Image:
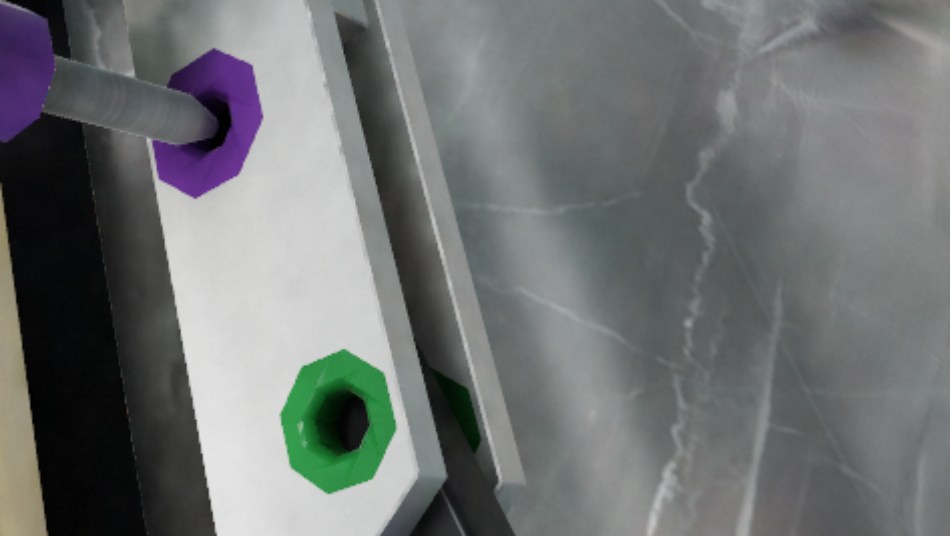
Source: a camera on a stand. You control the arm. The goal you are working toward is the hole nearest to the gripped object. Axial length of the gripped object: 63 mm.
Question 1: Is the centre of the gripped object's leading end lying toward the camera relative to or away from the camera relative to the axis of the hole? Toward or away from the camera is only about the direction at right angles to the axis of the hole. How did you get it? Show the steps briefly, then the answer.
Leading end at (212, 127), hole at (204, 123)
Gap along the axis ≈ 1.1 mm
Pushed straight in, it lands at (218, 129)
Its miss has a component of 15.3 px toward the camera
Scale that way ≈ 5.99 px/mm
Offset = 15.3 / 5.99 = 2.6 mm
Answer: toward
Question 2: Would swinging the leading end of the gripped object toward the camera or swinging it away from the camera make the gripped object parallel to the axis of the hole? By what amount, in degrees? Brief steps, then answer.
Leading end at (212, 127)
20 mm back along its center line: (78, 91)
If it were straight, that would be at (85, 80)
The difference has a component of 3.9 px away from the camera
At about 6.03 px/mm, that's 3.9 / 6.03 = 0.6 mm
Its rear end leans asin(0.6 / 20) = 2° that way, so its leading end points toward the camera
Answer: 2 degrees away
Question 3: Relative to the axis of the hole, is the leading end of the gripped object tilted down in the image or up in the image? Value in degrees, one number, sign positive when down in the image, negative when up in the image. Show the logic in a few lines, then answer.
Leading end at (212, 127)
20 mm back along its center line: (78, 91)
If it were straight, that would be at (85, 80)
The difference has a component of 13.1 px down in the image
At about 9.52 px/mm, that's 13.1 / 9.52 = 1.4 mm
Its rear end leans asin(1.4 / 20) = 4° that way, so its leading end points up in the image
Answer: -4
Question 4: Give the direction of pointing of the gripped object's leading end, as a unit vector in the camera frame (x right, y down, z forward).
[0.70, 0.11, 0.70]
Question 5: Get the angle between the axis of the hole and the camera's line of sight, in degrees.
46
